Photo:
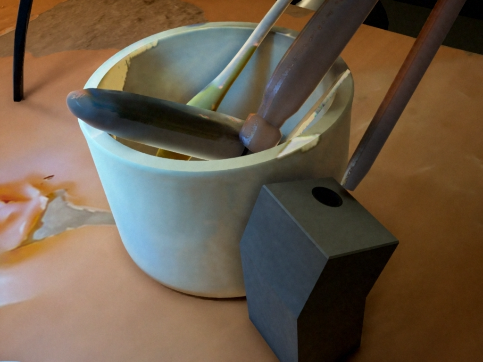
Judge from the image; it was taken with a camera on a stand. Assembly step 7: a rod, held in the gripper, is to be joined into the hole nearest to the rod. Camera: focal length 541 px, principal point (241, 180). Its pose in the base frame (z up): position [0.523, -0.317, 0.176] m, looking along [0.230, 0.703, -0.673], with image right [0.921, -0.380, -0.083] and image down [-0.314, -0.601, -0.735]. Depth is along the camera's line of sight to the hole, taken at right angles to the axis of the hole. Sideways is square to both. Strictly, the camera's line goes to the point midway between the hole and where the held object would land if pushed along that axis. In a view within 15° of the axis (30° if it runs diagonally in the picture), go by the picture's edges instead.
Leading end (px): (347, 187)
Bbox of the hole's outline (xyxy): [314, 188, 340, 205]
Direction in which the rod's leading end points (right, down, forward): [-0.40, 0.84, 0.36]

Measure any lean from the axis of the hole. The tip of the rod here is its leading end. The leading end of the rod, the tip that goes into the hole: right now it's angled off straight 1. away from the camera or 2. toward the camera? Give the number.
2

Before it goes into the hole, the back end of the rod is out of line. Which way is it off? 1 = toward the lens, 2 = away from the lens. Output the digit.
2

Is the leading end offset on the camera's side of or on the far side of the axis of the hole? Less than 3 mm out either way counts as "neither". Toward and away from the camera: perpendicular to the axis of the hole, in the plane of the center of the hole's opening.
Far side

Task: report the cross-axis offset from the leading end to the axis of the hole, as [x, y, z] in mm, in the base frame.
[-7.3, -1.9, 3.2]

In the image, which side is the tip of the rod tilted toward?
Left

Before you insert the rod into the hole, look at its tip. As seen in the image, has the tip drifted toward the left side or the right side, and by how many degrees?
The left side, 3 degrees

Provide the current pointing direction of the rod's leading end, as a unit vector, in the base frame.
[-0.55, -0.10, -0.83]
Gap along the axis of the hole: 2.4 mm
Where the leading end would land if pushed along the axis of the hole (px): (344, 192)
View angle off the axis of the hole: 60°

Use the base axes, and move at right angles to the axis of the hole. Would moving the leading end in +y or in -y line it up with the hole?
-y
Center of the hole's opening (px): (327, 196)
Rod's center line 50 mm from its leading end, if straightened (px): (420, 40)
